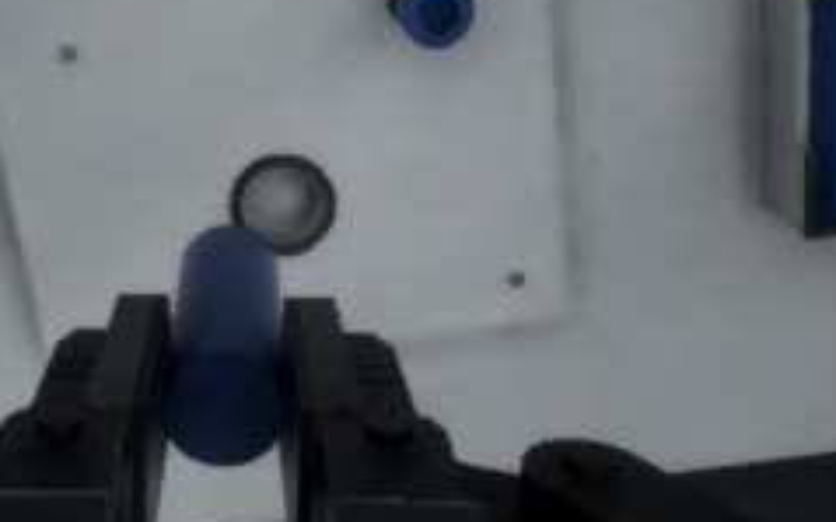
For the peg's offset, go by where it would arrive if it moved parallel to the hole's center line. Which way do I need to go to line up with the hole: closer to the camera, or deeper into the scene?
Deeper into the scene.
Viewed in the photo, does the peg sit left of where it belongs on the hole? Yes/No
Yes
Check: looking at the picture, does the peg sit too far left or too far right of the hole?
Too far left
